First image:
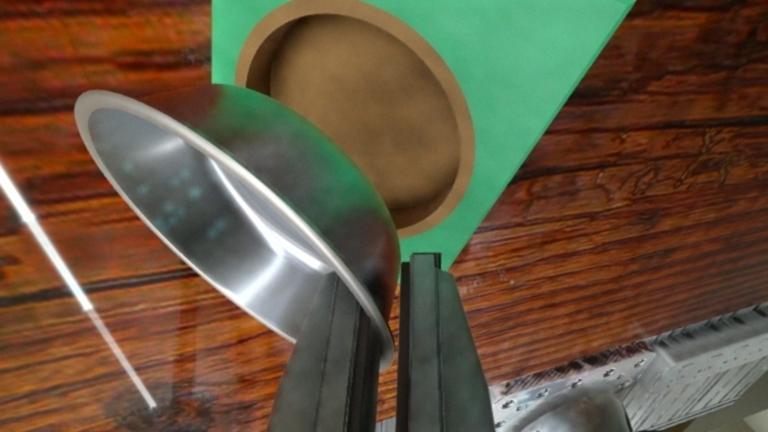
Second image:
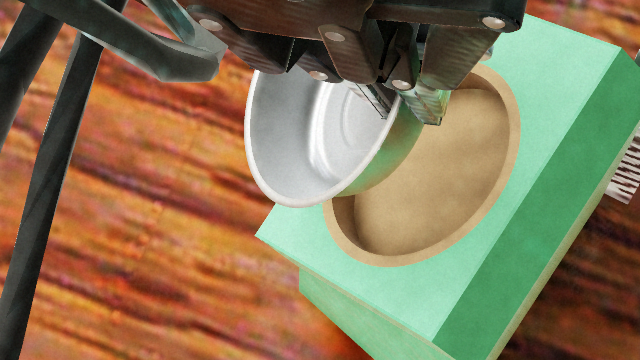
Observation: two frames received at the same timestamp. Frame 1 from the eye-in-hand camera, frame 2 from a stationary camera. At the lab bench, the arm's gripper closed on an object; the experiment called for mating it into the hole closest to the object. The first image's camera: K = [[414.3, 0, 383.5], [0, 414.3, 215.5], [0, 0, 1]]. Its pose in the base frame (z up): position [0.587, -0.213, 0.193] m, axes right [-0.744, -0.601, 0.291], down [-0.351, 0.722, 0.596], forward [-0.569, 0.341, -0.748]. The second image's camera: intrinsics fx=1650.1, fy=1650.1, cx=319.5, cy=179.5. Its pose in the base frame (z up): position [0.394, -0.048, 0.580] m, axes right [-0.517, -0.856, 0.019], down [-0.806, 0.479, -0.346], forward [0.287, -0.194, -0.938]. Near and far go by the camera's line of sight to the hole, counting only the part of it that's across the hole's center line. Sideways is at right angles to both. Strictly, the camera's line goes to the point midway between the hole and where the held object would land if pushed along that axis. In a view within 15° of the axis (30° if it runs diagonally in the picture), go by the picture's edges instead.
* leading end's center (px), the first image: (299, 191)
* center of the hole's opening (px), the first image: (345, 139)
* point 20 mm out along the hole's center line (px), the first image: (311, 176)
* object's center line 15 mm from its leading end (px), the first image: (254, 236)
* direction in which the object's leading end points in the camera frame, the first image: [0.52, -0.68, 0.51]
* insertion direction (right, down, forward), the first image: [0.37, -0.59, 0.71]
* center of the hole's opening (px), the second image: (417, 160)
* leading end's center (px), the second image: (375, 106)
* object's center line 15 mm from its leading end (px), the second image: (338, 91)
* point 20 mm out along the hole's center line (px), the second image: (383, 130)
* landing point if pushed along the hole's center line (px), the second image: (428, 152)
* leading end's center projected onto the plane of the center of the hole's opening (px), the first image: (354, 132)
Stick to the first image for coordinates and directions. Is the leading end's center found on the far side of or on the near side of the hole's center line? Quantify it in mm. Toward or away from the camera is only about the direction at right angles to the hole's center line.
4.3 mm to the near side
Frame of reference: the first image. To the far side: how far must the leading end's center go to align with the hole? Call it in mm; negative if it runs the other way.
4.3
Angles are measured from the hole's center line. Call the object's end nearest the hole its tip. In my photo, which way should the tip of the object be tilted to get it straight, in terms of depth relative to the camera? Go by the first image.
Away from the camera
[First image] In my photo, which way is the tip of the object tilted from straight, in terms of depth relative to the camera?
Toward the camera
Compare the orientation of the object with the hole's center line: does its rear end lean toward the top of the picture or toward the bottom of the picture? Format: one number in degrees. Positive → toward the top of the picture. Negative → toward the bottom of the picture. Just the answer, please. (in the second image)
-15
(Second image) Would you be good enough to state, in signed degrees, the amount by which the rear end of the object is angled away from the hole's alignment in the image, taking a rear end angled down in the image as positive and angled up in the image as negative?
+15°
